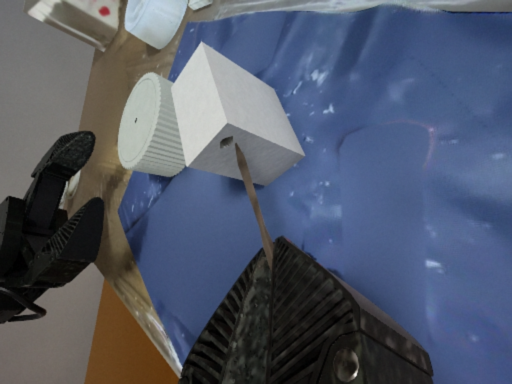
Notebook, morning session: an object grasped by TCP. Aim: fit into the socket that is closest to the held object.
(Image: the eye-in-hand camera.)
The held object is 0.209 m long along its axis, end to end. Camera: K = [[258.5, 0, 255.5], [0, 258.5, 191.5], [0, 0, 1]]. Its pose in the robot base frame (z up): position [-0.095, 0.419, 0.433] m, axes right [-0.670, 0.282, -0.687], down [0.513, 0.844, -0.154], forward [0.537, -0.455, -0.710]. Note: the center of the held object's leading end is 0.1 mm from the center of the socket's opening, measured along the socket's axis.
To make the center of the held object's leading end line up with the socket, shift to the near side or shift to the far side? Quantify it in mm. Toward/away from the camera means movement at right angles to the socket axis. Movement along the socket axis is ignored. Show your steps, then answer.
Leading end at (235, 143), socket at (226, 142)
Gap along the axis ≈ 0.1 mm
Pushed straight in, it lands at (235, 143)
Its miss has a component of 3.5 px to the far side
Scale that way ≈ 1.4 px/mm
Offset = 3.5 / 1.4 = 2.5 mm
Final answer: Near side, 2.5 mm

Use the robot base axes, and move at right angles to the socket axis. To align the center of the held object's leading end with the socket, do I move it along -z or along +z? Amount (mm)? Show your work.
Move right ≈ -3.9 mm, along [-0.77, 0.00, -0.63]
Move to the far side ≈ -2.5 mm, along [0.63, 0.00, -0.77]
z: -3.9 × -0.63 + -2.5 × -0.77 = 4.4 mm
Final answer: +z, 4.4 mm

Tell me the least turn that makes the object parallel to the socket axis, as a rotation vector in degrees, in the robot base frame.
[-1, 0, -1]

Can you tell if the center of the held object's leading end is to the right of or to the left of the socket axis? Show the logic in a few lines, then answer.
Leading end at (235, 143), socket at (226, 142)
Gap along the axis ≈ 0.1 mm
Pushed straight in, it lands at (235, 143)
Its miss has a component of 8.5 px right
Scale that way ≈ 2.18 px/mm
Offset = 8.5 / 2.18 = 3.9 mm
Final answer: Right

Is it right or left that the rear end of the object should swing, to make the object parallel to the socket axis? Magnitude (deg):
0 degrees

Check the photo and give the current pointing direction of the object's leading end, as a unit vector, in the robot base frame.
[0.01, -1.00, -0.01]
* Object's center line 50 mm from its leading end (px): (268, 244)
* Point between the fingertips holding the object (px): (287, 246)
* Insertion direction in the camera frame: [-0.28, -0.84, 0.46]
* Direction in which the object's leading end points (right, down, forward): [-0.28, -0.84, 0.47]
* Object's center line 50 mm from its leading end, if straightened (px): (268, 244)
